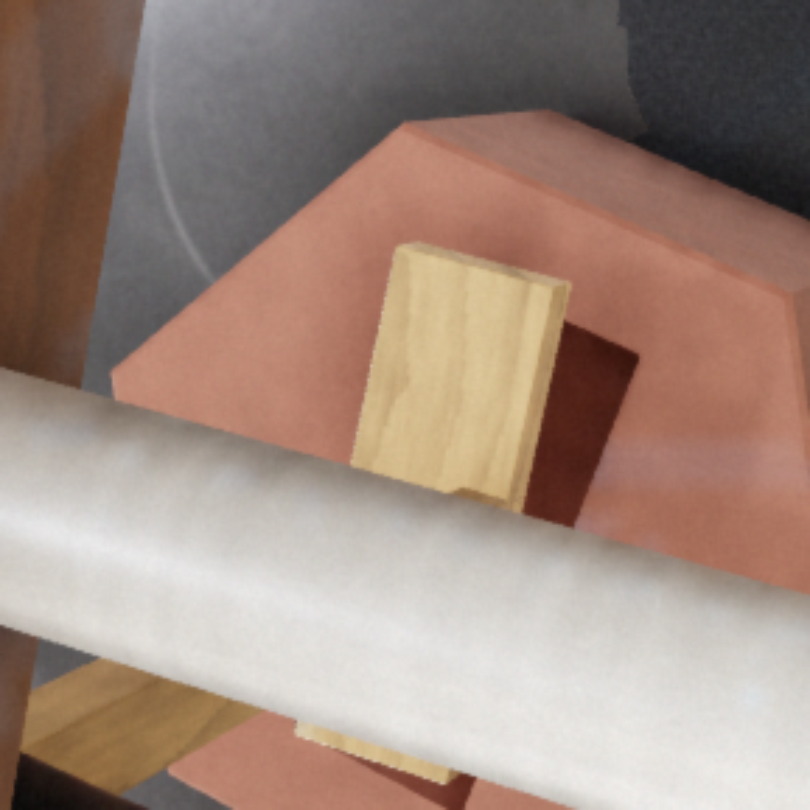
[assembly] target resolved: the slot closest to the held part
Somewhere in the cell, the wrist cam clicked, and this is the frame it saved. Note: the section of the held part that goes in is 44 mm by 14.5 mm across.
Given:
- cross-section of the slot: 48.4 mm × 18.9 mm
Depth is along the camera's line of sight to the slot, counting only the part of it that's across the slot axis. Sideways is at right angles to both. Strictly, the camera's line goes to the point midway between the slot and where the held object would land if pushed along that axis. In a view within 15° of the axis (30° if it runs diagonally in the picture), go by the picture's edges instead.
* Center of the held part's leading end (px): [441, 506]
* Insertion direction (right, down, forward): [0.34, -0.06, 0.94]
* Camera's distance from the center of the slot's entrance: 24.3 cm
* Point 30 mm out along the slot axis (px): [329, 615]
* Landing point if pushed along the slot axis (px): [515, 472]

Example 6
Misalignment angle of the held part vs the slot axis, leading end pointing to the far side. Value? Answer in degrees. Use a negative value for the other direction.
2

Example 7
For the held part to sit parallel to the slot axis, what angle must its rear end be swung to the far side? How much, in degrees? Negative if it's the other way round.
2

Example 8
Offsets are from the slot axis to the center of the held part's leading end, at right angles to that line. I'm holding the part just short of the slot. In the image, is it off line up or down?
up

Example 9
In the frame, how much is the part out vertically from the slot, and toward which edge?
4.1 mm, toward the top edge

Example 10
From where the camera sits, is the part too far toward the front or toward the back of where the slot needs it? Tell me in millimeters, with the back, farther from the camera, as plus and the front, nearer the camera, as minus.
-8.3 mm

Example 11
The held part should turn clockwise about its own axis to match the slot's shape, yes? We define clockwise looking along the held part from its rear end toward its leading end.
Yes

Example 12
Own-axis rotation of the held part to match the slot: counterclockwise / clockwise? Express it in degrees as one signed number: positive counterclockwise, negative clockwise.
-9
